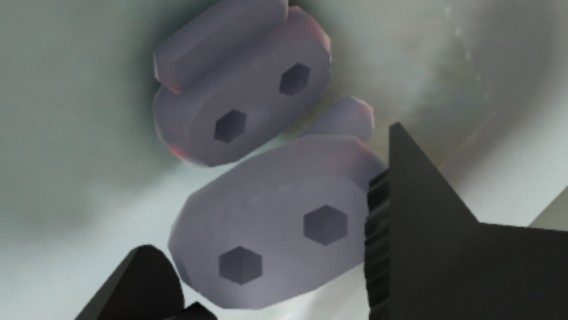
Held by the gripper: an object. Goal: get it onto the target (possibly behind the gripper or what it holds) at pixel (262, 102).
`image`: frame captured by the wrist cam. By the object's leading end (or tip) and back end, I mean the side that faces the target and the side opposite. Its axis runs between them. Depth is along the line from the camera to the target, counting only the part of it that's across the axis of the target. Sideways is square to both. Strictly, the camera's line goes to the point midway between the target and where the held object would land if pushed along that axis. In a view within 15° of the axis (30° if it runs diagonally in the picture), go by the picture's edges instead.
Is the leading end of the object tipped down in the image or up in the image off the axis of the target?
Up

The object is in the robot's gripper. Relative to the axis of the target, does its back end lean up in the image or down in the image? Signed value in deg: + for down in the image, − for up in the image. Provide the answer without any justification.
22.2
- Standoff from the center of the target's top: 14.1 mm
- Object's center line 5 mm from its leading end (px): (283, 231)

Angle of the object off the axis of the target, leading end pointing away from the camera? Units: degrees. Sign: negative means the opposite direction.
29.3

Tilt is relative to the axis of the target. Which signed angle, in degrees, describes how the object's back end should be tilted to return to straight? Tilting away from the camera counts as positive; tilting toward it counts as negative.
+29.3°
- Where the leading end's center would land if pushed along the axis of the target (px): (210, 126)

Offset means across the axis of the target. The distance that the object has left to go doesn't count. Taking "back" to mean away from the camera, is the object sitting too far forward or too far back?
too far forward

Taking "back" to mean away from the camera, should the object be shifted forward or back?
back
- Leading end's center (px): (283, 201)
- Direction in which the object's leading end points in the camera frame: [-0.06, -0.50, 0.87]

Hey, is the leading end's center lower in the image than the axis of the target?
Yes

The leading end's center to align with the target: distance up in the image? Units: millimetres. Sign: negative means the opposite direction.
5.8
